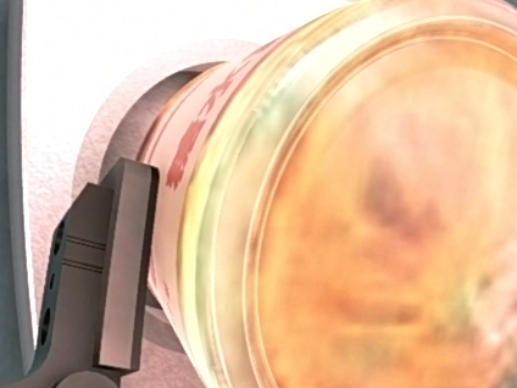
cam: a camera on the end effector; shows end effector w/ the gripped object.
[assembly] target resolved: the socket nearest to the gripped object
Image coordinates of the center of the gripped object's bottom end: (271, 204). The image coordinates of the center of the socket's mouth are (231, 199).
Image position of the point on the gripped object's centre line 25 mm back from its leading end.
(323, 220)

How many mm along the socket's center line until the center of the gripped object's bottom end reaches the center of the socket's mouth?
36.8 mm

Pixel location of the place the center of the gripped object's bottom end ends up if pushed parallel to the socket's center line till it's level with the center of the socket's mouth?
(210, 193)

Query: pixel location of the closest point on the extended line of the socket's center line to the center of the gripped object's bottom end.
(295, 211)

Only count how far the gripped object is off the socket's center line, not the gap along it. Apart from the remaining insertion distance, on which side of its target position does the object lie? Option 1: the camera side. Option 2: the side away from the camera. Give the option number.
1

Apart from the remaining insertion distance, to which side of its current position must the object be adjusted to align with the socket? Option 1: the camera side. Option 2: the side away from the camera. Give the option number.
2

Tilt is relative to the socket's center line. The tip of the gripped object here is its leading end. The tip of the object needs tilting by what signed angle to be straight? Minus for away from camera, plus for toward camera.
+3°

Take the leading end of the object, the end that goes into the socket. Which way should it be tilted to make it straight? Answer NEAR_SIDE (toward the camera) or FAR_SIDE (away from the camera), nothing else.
NEAR_SIDE
